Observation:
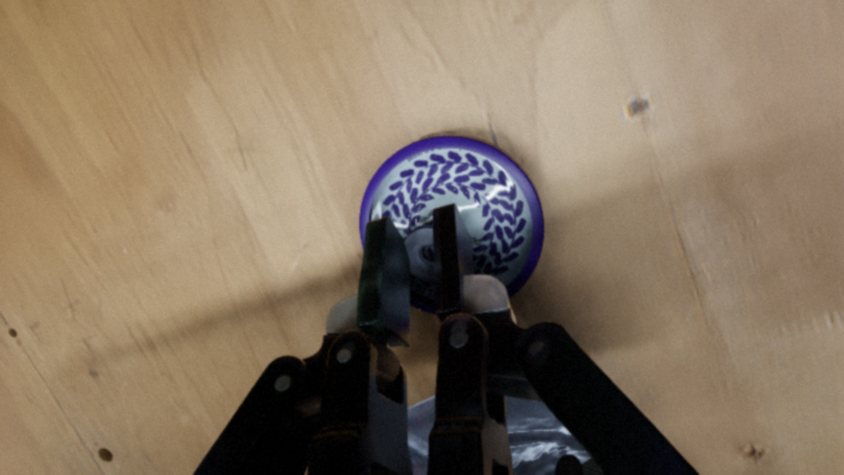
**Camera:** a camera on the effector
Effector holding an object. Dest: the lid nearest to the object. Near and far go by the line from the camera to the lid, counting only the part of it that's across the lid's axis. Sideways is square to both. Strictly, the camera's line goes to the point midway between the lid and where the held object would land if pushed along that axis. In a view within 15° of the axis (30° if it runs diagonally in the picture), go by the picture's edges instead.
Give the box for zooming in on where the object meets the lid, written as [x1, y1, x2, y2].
[350, 90, 690, 430]
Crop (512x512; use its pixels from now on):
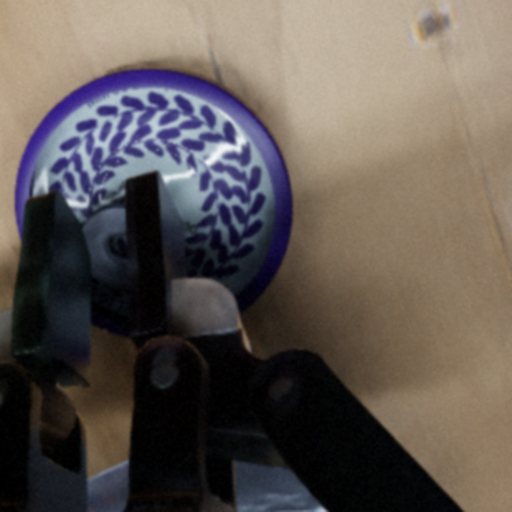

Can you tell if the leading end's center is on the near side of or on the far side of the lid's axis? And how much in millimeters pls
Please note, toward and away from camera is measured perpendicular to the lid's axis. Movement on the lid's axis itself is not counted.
Far side, 8.3 mm

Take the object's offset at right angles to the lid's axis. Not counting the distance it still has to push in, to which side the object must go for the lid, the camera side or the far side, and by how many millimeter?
To the camera side, 8.3 mm.

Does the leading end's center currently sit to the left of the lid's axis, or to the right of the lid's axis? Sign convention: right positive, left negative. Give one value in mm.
-1.5

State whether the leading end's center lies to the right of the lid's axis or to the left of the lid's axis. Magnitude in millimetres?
Left, 1.5 mm

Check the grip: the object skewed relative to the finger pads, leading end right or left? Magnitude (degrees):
Can't tell exactly from this view: probably between 14° left and 17° right. A closer look or another angle would help.
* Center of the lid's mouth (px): (147, 213)
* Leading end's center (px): (123, 245)
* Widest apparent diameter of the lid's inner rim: 248 px
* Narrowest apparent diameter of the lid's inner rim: 237 px
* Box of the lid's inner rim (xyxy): [29, 87, 275, 327]
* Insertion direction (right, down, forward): [0.19, -0.27, 0.94]
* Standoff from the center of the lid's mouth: 4.4 mm
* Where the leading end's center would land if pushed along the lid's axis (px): (126, 239)
